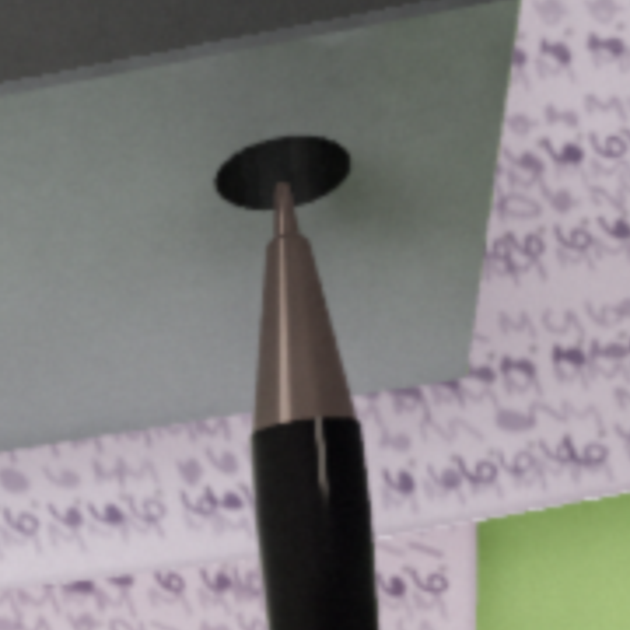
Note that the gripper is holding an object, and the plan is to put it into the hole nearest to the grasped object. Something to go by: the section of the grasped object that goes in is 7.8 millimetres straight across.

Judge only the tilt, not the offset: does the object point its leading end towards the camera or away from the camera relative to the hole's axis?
towards
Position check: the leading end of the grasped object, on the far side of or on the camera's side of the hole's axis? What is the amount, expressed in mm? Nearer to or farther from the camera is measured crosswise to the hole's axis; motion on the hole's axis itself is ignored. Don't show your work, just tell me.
camera's side, 2.3 mm
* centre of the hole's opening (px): x=282, y=174
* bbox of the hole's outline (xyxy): [214, 135, 351, 210]
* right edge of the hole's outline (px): x=351, y=162
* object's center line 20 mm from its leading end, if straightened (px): x=315, y=481
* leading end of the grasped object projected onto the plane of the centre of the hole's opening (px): x=279, y=157
